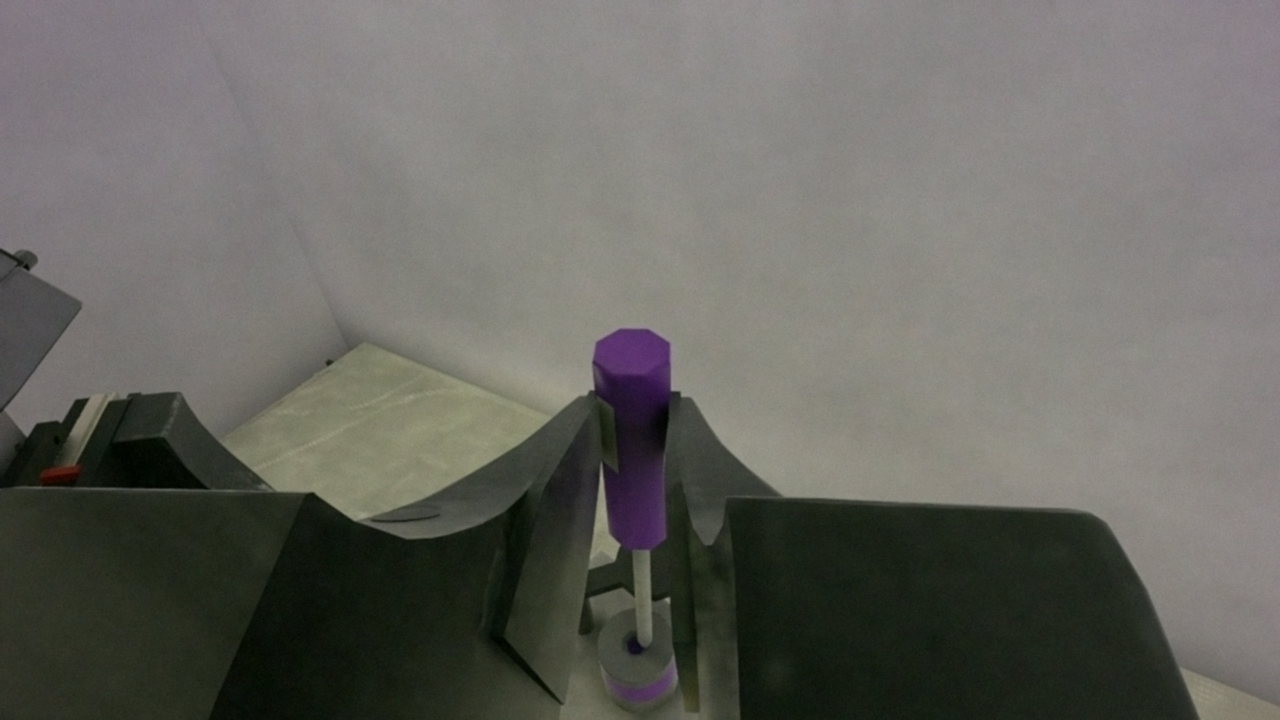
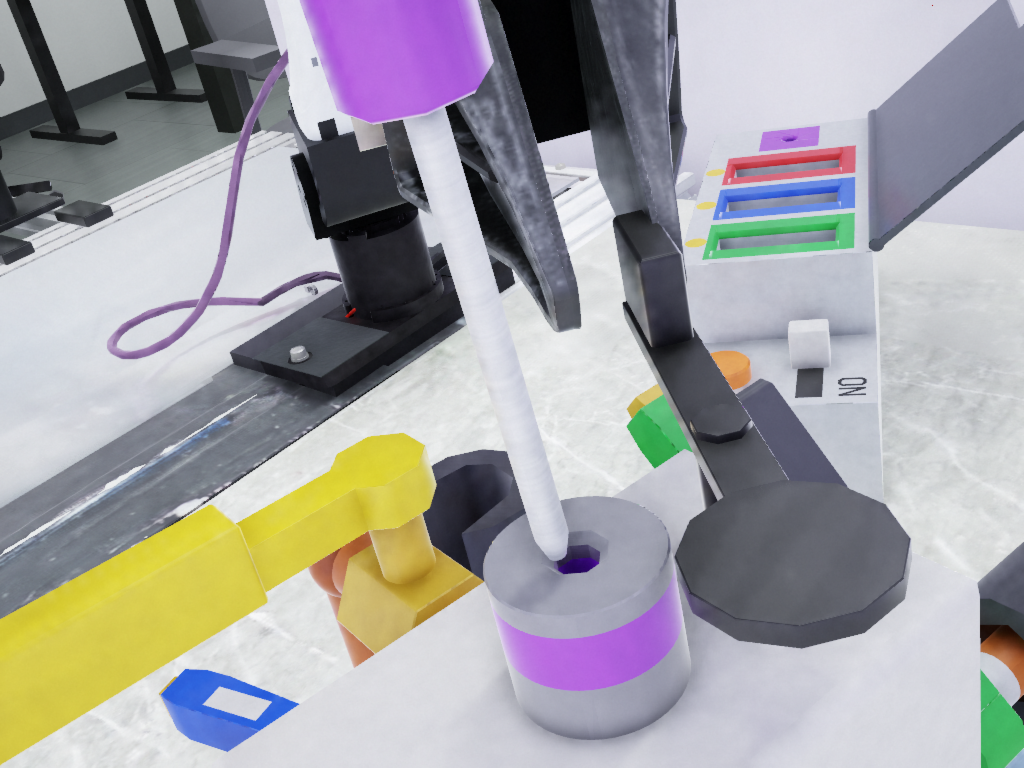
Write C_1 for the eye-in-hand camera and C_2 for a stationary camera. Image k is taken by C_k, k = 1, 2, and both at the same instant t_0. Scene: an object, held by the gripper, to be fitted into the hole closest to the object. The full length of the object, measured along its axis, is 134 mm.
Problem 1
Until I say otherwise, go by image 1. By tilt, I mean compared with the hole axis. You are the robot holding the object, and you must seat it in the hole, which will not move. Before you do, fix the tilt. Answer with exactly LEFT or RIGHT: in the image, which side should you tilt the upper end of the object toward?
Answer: LEFT
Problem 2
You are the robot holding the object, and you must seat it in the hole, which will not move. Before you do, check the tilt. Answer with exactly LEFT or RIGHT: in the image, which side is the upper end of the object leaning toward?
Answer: RIGHT
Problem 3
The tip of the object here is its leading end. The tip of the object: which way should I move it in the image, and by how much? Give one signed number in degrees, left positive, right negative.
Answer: -2.8°
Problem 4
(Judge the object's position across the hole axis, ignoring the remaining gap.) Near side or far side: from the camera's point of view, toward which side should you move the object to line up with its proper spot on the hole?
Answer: Far side
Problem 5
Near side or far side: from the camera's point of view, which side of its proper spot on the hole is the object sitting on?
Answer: Near side
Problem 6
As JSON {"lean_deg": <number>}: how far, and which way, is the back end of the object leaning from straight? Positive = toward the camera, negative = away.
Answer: {"lean_deg": 2.6}
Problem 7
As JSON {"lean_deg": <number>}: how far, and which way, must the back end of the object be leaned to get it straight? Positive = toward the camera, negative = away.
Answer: {"lean_deg": -2.6}
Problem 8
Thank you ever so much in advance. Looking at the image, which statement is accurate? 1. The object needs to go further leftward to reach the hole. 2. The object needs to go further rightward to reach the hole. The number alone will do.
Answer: 1
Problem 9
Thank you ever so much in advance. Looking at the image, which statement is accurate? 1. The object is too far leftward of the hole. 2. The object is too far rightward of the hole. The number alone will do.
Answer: 2
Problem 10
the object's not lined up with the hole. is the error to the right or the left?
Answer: to the right
